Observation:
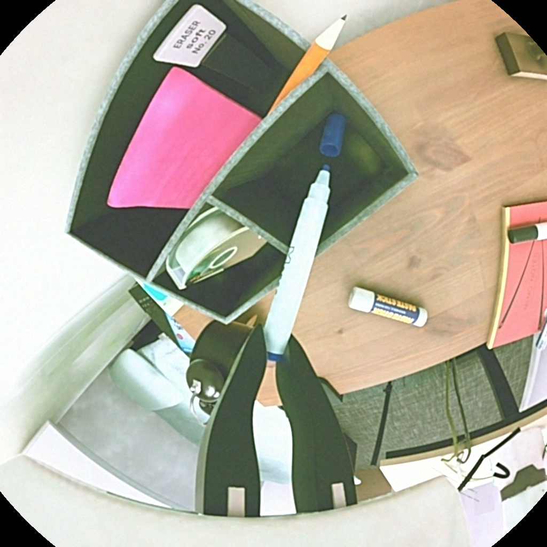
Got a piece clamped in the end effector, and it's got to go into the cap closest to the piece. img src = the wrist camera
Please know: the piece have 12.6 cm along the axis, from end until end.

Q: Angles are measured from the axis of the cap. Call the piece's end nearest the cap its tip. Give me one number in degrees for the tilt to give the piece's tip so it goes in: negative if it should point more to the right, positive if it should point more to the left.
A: +2°
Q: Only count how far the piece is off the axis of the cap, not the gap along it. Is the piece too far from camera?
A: No
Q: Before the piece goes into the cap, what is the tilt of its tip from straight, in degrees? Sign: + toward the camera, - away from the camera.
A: +2°
